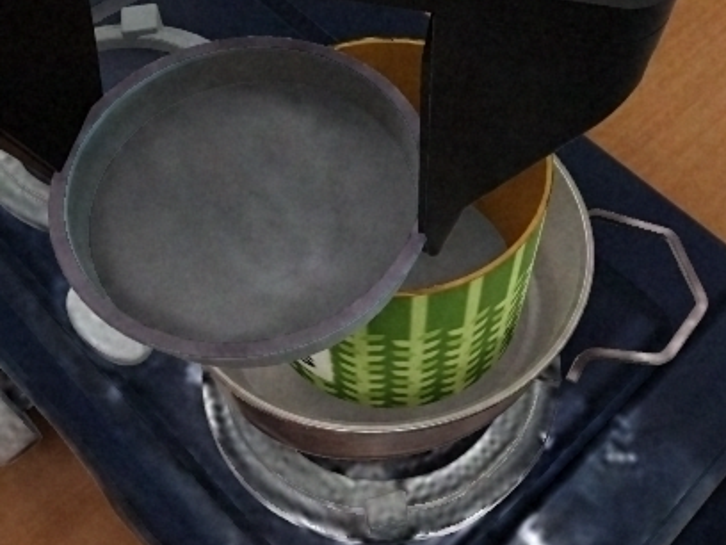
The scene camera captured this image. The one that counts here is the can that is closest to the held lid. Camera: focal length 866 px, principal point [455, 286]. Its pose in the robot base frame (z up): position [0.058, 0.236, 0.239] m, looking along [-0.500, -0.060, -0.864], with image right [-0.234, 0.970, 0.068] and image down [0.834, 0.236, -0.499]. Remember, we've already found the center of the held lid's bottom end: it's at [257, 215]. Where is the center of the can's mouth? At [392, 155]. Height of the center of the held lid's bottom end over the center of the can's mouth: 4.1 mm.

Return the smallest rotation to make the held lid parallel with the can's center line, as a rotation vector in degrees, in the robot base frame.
[-2, -3, 0]
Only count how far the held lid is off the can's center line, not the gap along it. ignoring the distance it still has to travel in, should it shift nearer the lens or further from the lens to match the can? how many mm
further from the lens, 14.3 mm
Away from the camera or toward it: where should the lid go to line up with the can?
Away from it
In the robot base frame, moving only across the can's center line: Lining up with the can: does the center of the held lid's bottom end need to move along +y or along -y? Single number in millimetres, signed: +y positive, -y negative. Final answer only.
18.3
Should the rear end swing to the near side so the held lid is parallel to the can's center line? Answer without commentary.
no
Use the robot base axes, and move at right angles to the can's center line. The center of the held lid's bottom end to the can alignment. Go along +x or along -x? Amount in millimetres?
-x, 22.9 mm
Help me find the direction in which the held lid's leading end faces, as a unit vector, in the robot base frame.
[-0.06, 0.03, -1.00]
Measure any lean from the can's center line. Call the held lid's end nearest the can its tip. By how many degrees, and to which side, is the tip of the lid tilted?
2.6° to the right
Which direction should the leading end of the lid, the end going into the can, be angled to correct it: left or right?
left
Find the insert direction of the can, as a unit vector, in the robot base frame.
[0.00, 0.00, -1.00]
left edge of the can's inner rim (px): [232, 167]
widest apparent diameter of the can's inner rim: 314 px
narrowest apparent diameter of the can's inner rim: 246 px
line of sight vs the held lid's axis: 33.6°
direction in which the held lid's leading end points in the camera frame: [-0.03, 0.46, 0.89]
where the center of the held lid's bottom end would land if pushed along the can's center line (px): [260, 228]
